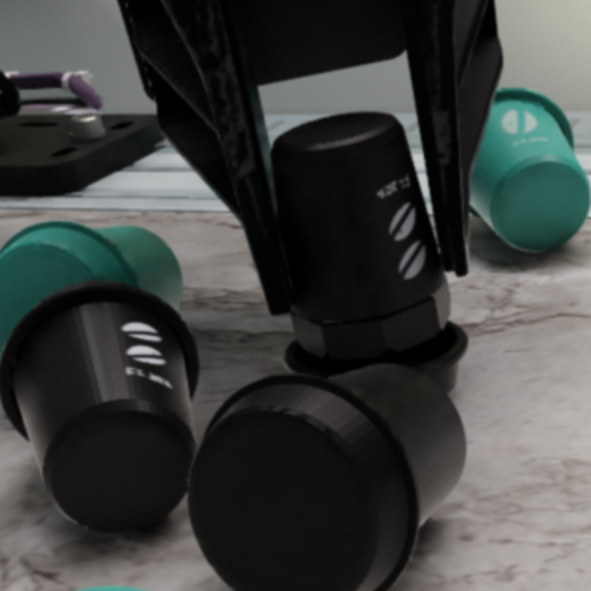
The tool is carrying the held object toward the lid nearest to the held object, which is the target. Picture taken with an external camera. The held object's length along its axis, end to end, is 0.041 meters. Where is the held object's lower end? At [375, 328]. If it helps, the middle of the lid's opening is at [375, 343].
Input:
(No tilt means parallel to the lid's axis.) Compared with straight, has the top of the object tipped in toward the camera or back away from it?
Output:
It has tipped 2 degrees in toward the camera.

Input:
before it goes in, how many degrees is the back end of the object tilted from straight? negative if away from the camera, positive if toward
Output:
+2°

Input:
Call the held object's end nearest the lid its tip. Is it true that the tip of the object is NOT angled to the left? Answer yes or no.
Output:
yes

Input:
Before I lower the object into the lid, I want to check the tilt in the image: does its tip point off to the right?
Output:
Yes

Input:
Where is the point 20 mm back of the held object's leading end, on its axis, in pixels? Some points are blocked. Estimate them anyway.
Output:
[355, 232]

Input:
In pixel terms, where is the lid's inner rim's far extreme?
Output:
[372, 316]

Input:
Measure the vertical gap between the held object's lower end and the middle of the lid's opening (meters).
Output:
0.003 m

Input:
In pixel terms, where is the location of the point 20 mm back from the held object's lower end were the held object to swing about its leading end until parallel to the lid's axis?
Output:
[365, 230]

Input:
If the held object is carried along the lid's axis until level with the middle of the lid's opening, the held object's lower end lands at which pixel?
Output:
[377, 343]

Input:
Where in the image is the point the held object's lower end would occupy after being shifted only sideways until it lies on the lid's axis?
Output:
[373, 328]
